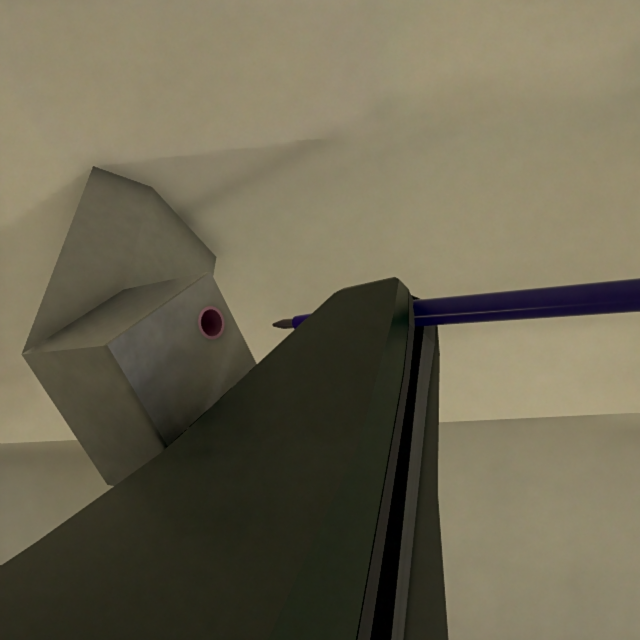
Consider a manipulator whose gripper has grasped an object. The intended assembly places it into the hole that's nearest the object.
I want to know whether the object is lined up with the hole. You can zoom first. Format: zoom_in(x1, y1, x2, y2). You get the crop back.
zoom_in(180, 250, 340, 410)
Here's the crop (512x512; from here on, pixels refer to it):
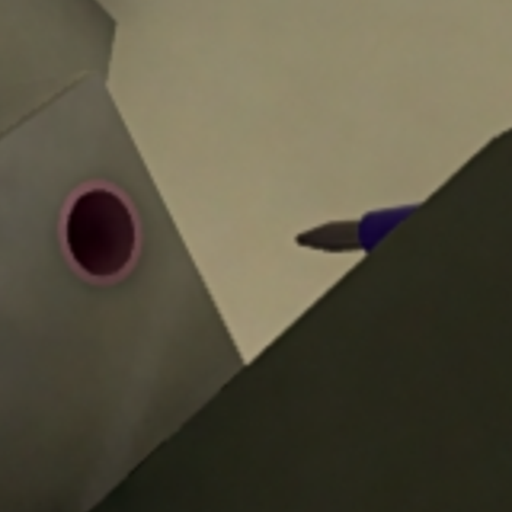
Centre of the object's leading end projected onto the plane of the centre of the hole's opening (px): (186, 252)
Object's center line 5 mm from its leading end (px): (366, 234)

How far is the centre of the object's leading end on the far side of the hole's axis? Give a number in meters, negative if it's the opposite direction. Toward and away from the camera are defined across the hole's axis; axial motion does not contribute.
0.0063
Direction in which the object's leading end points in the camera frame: [-0.79, 0.07, 0.62]
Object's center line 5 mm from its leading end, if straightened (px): (364, 232)

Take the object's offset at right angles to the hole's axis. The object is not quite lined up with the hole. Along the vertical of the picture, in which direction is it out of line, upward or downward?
Downward

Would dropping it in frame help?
No
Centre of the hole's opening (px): (101, 232)
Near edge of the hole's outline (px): (66, 236)
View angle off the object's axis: 47.6°
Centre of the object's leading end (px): (299, 239)
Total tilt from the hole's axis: 2.1°
